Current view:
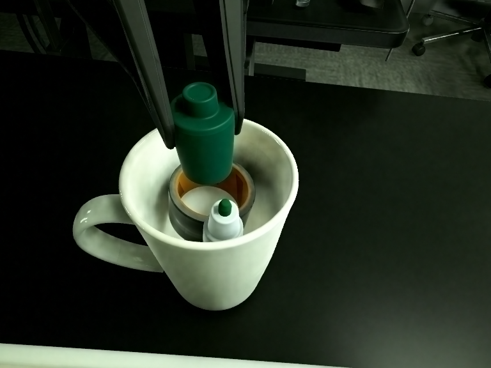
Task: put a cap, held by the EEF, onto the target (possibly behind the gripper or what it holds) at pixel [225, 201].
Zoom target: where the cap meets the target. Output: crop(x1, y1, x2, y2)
crop(140, 90, 300, 250)
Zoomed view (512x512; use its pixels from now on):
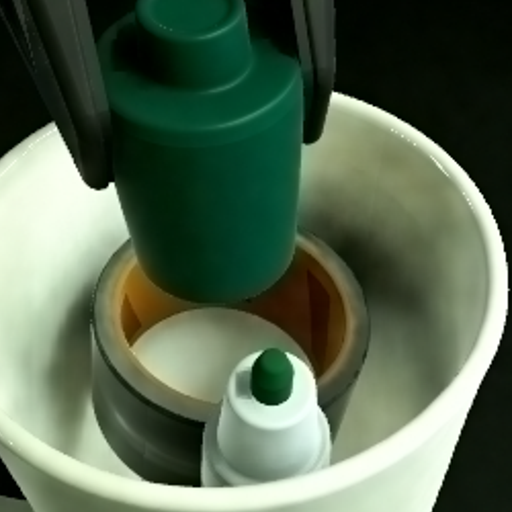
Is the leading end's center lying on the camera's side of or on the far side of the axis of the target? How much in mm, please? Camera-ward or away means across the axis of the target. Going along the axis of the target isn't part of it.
far side, 2 mm
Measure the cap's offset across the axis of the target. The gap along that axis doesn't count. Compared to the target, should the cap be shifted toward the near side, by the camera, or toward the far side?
Toward the near side, 2 mm.
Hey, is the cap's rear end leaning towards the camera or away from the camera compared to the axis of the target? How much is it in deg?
away, 0.9°
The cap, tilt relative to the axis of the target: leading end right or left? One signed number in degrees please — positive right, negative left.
+0.8
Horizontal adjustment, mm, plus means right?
6 mm
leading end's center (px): (215, 245)
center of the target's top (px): (273, 357)
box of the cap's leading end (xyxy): [135, 187, 296, 307]
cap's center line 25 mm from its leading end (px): (199, 54)
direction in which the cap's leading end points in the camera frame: [-0.03, 0.64, 0.77]
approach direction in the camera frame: [-0.04, 0.63, 0.78]
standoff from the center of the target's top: 18 mm
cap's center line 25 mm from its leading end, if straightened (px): (203, 56)
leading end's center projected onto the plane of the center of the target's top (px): (222, 344)
